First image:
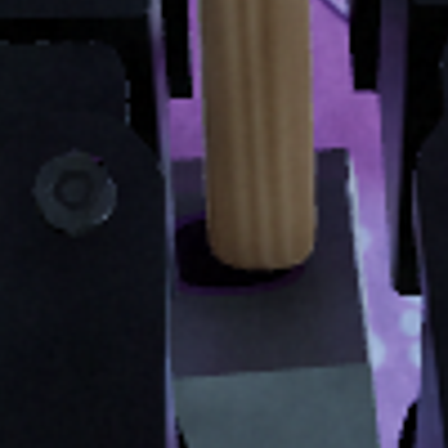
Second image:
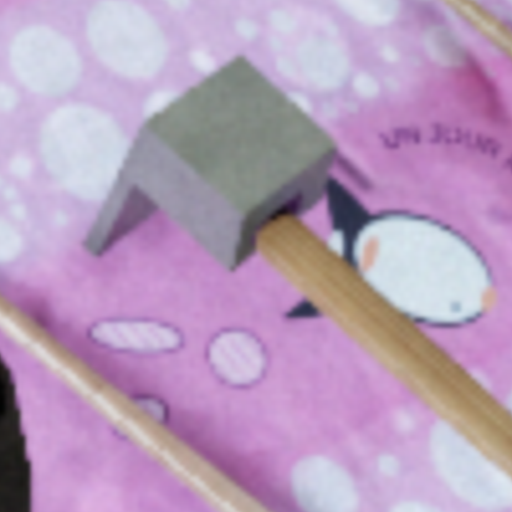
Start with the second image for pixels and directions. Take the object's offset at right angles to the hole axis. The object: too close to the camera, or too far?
Too close

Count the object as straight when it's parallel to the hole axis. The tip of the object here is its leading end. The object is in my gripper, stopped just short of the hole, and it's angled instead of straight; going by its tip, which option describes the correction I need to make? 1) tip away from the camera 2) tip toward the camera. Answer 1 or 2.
2

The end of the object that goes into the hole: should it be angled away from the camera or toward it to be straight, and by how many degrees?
Toward the camera, 7°

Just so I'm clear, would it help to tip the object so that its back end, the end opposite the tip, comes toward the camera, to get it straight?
No

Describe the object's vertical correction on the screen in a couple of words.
Move it up

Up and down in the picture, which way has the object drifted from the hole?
Down

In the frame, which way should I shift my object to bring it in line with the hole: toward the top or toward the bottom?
top
